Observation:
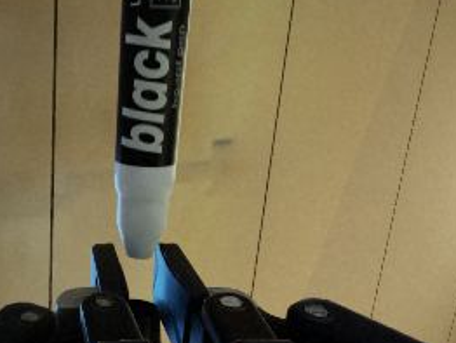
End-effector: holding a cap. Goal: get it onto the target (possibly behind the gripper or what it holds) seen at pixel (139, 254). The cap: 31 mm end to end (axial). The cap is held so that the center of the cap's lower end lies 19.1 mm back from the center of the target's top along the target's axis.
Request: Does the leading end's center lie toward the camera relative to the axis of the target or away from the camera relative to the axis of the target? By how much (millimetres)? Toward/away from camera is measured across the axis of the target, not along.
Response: Away, 2.5 mm
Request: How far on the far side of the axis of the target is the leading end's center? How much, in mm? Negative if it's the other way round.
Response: 2.5
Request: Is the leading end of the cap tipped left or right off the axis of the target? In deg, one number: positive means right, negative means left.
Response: -0.8
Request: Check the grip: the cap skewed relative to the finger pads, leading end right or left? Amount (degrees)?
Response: Can't tell exactly from this view: somewhere between 22.0° left and 12.0° right. A closer look or another angle would help.
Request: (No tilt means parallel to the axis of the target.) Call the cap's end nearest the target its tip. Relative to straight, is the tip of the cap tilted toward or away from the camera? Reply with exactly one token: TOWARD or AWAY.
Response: AWAY
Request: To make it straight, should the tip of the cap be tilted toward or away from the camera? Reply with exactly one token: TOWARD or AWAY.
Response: TOWARD
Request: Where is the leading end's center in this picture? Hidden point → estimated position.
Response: (135, 307)
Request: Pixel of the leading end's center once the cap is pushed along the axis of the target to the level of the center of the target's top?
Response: (139, 251)
